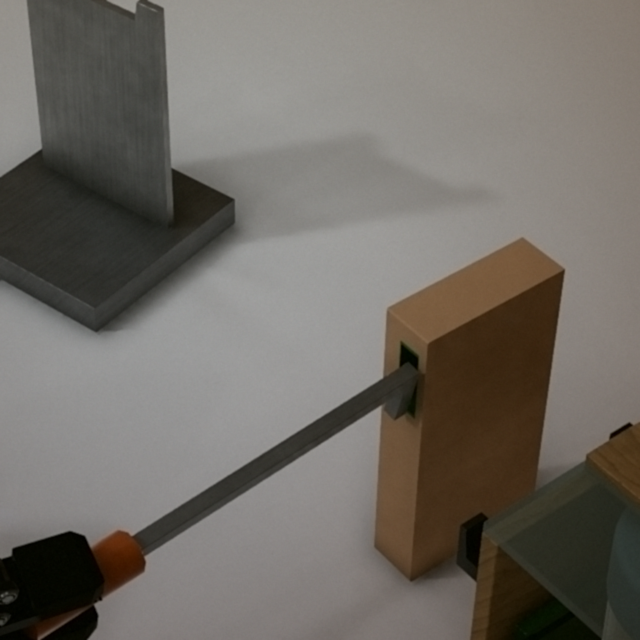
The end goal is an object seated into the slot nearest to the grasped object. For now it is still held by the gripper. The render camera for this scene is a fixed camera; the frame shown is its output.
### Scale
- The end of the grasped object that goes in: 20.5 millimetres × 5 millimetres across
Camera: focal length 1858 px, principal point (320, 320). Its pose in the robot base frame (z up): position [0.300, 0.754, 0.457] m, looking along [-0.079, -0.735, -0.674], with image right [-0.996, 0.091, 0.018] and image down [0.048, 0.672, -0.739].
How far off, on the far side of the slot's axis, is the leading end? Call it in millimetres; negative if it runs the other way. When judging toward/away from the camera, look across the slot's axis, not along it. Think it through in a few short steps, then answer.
Leading end at (407, 387), slot at (407, 380)
Gap along the axis ≈ 1.6 mm
Pushed straight in, it lands at (411, 385)
Its miss has a component of 1.0 px to the near side
Scale that way ≈ 1.69 px/mm
Offset = 1.0 / 1.69 = 0.6 mm
So: -0.6
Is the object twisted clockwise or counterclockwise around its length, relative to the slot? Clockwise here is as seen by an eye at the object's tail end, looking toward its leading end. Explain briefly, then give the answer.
Across its leading end, its midline runs from (401, 381) to (413, 393)
Matched to the slot, that would run from (401, 383) to (413, 392)
So it's rolled about 13° clockwise
So: Clockwise
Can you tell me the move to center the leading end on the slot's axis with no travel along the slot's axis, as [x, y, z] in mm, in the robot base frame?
[1.0, -1.6, 0.7]
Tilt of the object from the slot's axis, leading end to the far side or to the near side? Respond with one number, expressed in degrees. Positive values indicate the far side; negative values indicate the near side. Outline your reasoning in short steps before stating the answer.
If it were straight, the object would be seen about 61° from end-on
It's seen about 60° from end-on
Its tail end leans 61 - 60 = 1° to the near side, so its leading end points to the far side
So: 1
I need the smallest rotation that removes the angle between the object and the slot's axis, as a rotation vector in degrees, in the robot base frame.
[0, -1, -3]
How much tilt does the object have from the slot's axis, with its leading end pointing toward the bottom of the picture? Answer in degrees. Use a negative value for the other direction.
-3
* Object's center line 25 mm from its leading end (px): (343, 428)
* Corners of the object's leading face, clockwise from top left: (408, 361), (420, 373), (406, 413), (395, 401)
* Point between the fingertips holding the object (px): (104, 576)
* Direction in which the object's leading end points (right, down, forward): [0.75, -0.45, 0.49]
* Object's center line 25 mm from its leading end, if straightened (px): (339, 425)
